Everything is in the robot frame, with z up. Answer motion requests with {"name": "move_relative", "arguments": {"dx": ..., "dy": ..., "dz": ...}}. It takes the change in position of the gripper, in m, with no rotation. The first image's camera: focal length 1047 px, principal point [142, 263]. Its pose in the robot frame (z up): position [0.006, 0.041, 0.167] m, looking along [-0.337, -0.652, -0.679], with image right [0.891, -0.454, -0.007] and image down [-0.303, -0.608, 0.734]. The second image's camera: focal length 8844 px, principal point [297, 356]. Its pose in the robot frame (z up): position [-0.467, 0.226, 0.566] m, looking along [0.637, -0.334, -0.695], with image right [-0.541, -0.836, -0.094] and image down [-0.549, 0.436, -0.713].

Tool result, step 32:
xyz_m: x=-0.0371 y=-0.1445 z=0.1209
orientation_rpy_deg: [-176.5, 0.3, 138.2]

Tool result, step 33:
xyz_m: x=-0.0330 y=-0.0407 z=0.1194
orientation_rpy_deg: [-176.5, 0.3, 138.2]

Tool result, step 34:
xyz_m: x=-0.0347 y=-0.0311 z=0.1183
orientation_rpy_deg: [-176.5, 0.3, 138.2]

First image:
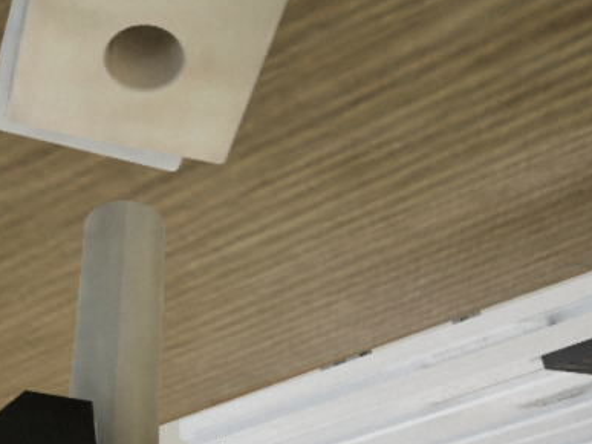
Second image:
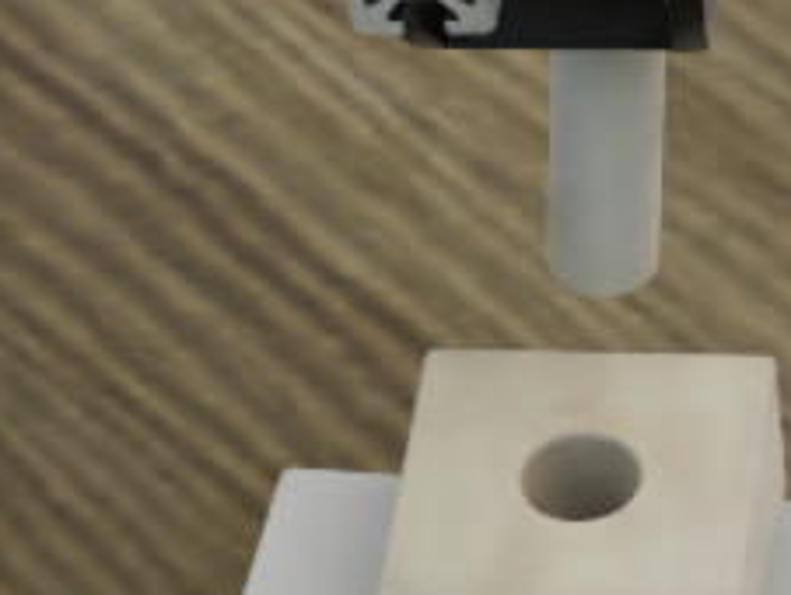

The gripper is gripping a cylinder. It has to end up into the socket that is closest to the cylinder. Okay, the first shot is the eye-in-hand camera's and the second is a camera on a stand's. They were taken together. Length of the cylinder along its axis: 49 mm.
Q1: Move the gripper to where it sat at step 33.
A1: {"name": "move_relative", "arguments": {"dx": 0.0017, "dy": -0.0096, "dz": 0.0011}}
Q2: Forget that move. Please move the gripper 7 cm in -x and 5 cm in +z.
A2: {"name": "move_relative", "arguments": {"dx": -0.0700, "dy": 0.0000, "dz": 0.0500}}
